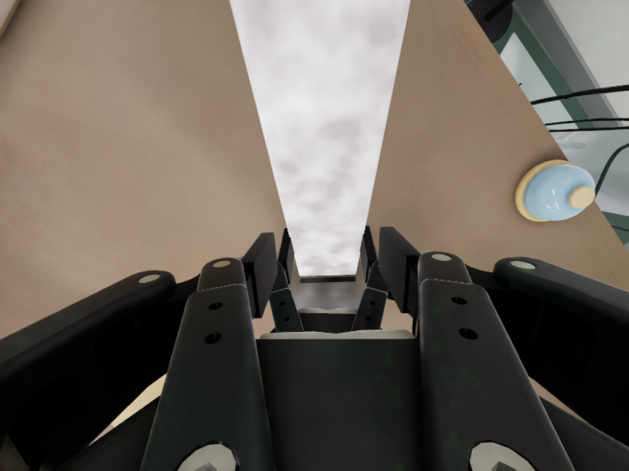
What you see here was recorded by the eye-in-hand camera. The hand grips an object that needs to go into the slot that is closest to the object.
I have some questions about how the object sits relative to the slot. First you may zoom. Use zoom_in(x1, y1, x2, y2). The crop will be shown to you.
zoom_in(170, 20, 480, 330)
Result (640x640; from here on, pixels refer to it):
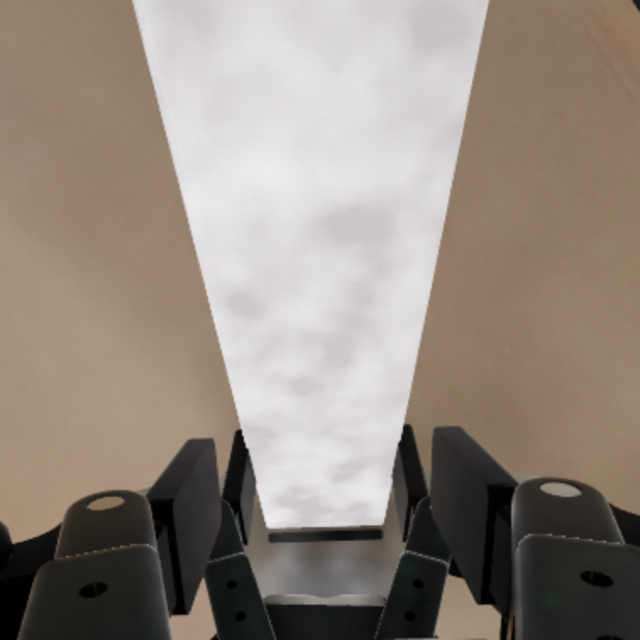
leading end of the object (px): (324,521)
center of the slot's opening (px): (325,536)
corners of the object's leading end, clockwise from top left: (266,517), (382,514), (383,526), (266,529)
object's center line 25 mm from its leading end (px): (324,495)
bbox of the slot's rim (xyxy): [267, 529, 384, 543]
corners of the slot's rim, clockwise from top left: (268,532), (382,529), (384,539), (267,543)
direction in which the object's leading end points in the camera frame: [0.05, 0.55, 0.83]
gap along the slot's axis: 8 mm
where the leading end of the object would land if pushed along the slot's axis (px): (325,535)
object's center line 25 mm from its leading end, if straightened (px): (323,476)

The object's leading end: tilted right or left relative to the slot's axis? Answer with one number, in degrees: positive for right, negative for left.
0

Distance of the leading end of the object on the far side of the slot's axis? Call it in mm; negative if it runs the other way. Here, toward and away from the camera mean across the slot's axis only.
0

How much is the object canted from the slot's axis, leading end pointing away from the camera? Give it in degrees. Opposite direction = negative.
24

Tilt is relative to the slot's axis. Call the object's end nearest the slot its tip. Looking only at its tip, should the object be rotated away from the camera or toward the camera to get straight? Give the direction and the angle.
Toward the camera, 24°
